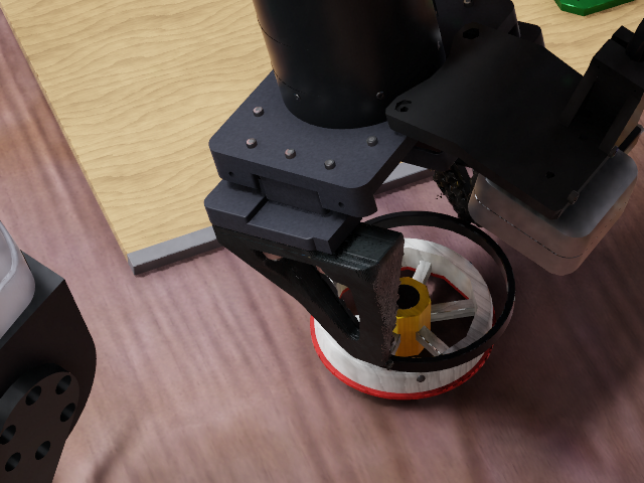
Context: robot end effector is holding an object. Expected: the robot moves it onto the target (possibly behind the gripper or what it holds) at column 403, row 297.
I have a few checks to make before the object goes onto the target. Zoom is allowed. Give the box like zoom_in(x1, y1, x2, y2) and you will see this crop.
zoom_in(240, 140, 580, 480)
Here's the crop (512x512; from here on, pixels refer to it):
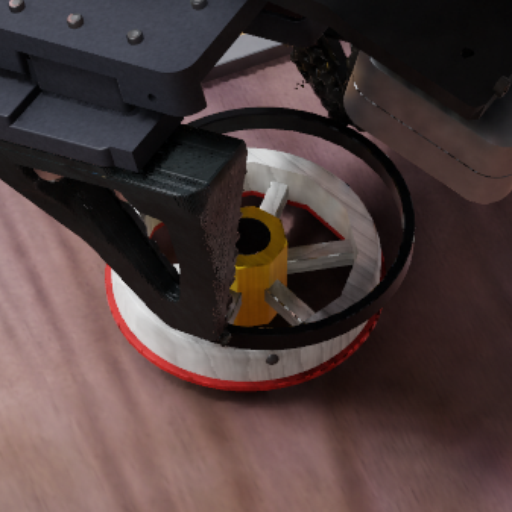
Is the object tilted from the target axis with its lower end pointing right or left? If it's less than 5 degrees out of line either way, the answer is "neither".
neither
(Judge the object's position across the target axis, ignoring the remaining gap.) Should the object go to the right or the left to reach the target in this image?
The left
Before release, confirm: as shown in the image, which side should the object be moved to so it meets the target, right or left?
Left
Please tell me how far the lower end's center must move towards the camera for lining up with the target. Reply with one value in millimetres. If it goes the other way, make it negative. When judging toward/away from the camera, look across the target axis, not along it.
-0.1
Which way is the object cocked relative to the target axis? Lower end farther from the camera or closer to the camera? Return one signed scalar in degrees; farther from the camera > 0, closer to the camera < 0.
0.5
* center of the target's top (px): (245, 236)
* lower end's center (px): (265, 233)
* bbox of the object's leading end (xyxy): [117, 121, 413, 350]
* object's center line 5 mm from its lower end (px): (265, 220)
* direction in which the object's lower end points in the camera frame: [0.02, 0.65, 0.76]
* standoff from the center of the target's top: 1.6 mm
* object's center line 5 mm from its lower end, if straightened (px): (265, 220)
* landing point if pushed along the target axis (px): (265, 237)
